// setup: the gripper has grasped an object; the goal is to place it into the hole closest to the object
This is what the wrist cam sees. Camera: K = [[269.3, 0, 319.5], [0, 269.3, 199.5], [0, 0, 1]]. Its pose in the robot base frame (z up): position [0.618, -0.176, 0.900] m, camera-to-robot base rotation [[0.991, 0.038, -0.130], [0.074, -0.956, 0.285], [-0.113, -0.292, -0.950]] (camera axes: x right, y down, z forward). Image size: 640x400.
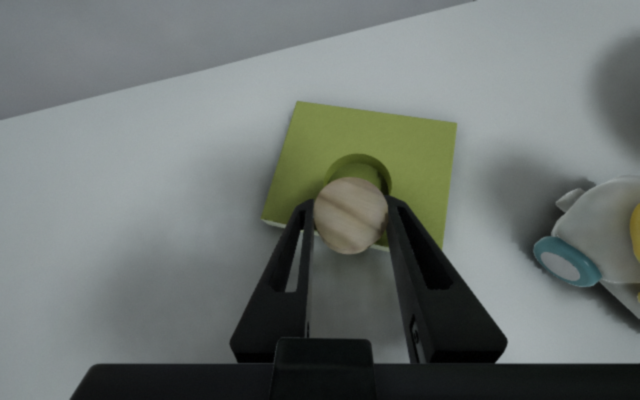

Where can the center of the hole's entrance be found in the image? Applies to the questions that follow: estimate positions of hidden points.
(357, 184)
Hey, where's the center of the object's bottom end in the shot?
(348, 221)
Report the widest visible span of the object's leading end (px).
64 px
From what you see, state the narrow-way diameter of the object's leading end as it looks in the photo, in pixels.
62 px
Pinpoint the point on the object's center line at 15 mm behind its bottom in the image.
(349, 215)
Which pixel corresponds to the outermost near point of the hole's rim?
(356, 217)
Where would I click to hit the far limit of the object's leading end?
(348, 191)
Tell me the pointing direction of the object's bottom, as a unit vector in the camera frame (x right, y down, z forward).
[0.05, 0.27, 0.96]
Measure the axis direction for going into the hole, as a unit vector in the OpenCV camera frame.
[0.11, 0.29, 0.95]
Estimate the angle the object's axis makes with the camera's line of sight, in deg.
11 deg
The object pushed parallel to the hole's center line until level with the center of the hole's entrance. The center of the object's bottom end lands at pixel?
(348, 224)
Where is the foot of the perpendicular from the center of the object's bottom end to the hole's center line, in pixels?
(357, 179)
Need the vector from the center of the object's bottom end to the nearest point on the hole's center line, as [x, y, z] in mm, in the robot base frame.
[3.7, 22.3, 0.0]
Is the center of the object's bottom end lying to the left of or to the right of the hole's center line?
left
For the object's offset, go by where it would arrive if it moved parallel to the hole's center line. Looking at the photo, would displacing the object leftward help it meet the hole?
No
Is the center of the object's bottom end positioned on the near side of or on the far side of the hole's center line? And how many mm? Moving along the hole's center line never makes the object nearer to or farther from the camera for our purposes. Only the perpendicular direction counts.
near side, 22 mm
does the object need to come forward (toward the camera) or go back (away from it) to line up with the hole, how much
back, 22 mm
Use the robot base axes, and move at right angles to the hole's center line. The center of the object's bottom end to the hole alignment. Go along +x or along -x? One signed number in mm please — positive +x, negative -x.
4
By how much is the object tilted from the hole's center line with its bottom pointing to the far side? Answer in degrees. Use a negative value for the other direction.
2
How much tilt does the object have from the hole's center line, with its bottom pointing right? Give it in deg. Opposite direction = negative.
-4
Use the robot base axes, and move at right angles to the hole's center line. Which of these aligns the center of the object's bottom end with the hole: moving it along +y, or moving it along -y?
+y
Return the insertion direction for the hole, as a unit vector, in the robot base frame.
[0.00, 0.00, -1.00]
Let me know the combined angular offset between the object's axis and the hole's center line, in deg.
4 deg
